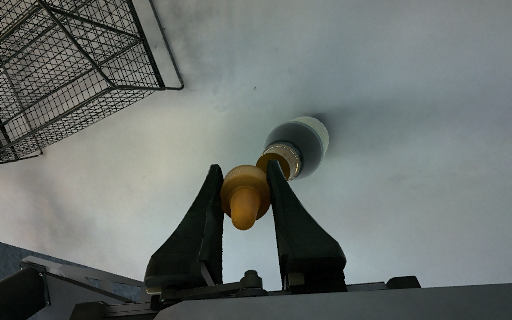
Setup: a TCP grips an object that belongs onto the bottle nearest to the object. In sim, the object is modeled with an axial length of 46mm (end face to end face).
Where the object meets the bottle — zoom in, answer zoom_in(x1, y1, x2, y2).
zoom_in(140, 100, 300, 260)
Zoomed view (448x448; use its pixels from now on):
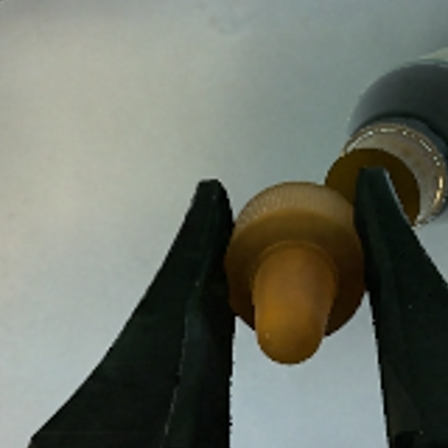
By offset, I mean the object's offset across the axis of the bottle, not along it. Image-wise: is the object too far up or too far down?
Too far down
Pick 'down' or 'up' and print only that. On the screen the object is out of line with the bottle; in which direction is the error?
down
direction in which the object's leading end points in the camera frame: [0.00, -0.26, 0.97]
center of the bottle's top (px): (370, 197)
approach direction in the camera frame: [0.33, -0.22, 0.92]
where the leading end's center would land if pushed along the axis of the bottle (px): (327, 219)
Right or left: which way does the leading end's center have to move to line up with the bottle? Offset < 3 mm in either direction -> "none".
right
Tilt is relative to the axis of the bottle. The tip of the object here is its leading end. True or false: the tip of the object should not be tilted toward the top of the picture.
True
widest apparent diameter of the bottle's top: 102 px
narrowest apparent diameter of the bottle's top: 93 px
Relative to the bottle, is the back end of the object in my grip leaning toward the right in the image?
Yes
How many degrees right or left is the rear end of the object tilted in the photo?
19° right.
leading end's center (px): (298, 244)
